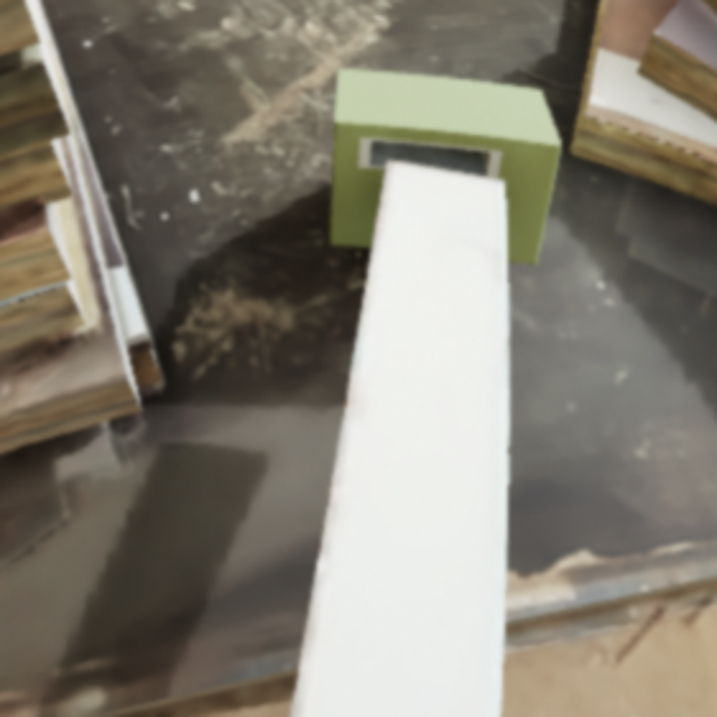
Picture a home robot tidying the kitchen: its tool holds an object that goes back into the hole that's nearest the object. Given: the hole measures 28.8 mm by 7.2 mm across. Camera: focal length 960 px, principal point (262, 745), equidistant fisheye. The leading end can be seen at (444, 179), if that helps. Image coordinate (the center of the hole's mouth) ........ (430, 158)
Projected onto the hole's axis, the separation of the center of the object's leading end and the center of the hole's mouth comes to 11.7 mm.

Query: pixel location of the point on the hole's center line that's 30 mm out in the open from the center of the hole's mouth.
(436, 215)
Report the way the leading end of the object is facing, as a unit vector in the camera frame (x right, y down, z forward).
[0.17, -0.88, 0.45]
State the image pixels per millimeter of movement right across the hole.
4.1
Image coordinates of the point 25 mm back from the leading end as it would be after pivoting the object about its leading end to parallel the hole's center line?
(450, 231)
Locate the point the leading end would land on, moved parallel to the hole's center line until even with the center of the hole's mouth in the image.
(441, 159)
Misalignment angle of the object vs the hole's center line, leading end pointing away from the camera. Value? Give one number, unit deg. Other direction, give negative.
-0.4
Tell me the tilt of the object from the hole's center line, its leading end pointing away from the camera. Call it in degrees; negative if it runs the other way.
-0.4
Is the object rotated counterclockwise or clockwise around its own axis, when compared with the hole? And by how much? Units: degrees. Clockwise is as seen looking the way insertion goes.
2.8 deg clockwise
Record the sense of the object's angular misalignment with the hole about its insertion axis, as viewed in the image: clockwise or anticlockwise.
clockwise
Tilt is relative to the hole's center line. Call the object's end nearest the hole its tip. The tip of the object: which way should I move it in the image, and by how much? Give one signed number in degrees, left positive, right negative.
4.9°
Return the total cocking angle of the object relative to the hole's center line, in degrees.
4.9
